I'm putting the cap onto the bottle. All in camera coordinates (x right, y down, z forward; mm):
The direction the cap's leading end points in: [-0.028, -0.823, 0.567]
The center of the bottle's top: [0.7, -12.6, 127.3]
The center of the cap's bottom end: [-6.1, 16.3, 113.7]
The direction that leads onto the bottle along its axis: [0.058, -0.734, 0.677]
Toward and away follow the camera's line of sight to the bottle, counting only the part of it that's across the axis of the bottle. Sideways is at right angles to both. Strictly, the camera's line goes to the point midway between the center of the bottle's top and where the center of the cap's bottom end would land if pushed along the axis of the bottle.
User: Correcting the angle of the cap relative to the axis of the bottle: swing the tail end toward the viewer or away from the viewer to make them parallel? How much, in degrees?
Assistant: 8° toward

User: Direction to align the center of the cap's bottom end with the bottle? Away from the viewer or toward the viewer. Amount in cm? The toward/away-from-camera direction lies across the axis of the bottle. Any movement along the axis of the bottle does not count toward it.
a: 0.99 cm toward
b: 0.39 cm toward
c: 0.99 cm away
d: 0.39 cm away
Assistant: a

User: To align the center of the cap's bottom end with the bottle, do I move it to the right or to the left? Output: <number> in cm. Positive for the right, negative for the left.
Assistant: 0.42

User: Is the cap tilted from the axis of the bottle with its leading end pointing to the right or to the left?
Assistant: Left
